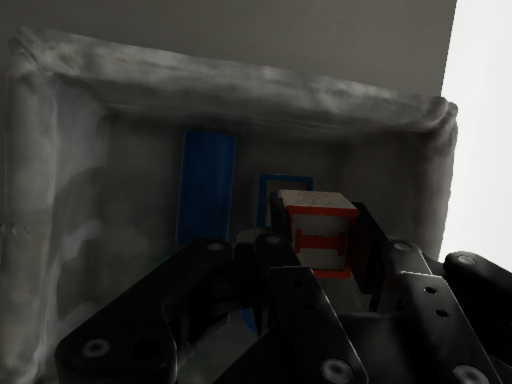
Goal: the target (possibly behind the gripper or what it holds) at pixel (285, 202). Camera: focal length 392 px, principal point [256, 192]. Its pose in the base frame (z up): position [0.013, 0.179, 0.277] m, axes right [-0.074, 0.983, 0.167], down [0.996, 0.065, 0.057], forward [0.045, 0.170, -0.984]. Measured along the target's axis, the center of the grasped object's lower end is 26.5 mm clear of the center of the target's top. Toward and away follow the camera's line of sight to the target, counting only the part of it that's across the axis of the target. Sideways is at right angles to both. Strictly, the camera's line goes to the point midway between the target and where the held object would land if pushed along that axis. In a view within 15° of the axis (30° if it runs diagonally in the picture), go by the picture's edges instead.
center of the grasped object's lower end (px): [306, 221]
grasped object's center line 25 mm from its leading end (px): [316, 239]
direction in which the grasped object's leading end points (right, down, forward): [-0.03, -0.22, 0.97]
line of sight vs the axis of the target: 15°
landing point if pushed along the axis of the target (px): [292, 215]
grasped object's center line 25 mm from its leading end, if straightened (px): [324, 229]
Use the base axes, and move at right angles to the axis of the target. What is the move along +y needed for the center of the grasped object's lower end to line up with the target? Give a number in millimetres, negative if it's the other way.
-4.5
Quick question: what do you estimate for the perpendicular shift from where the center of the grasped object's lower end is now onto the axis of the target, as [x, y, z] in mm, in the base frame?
[-6.6, -4.5, 0.0]
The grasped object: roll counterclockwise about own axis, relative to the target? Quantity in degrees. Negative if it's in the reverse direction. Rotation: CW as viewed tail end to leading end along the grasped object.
2
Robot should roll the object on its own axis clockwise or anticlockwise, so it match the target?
clockwise
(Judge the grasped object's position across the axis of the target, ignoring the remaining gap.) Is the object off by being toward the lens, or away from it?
Away from the lens, 6.3 mm.
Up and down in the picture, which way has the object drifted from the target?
Down
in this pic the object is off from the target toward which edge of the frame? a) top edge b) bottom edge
b
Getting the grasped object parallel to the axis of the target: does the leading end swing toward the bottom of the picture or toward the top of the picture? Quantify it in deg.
down, 12°
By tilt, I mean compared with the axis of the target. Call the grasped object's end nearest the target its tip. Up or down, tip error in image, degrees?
Up 12°
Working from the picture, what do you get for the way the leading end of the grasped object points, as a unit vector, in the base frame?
[-0.18, 0.13, -0.98]
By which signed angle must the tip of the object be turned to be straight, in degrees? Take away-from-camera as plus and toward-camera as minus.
-4°
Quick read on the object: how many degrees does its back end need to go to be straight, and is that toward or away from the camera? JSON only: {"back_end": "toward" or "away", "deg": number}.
{"back_end": "away", "deg": 4}
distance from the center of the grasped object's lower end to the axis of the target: 7.9 mm
